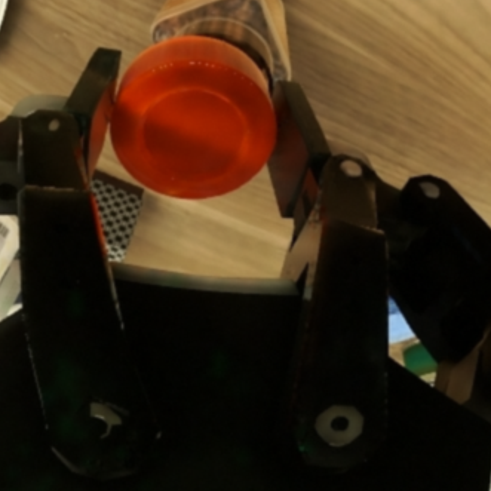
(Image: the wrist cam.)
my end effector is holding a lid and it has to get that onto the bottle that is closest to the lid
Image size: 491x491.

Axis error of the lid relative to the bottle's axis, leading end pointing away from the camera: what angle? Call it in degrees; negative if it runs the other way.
4.9
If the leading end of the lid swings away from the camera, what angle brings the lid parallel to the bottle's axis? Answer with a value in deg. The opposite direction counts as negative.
-4.9
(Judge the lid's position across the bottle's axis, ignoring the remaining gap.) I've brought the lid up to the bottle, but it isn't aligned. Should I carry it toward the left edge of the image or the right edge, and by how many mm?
The right edge, 4.6 mm
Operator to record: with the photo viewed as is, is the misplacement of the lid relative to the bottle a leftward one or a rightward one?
Leftward
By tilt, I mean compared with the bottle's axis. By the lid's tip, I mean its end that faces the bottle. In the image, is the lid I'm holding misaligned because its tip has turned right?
No
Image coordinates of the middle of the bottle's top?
(213,87)
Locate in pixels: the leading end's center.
(193,107)
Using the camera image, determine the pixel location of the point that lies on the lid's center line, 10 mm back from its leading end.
(193,125)
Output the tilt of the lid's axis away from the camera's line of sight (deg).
29.1
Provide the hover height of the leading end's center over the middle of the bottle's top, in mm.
12.6
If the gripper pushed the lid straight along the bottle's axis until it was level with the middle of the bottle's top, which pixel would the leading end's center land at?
(199,86)
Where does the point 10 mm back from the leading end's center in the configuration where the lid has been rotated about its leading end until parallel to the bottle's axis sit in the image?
(187,127)
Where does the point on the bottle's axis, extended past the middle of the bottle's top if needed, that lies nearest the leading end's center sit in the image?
(209,108)
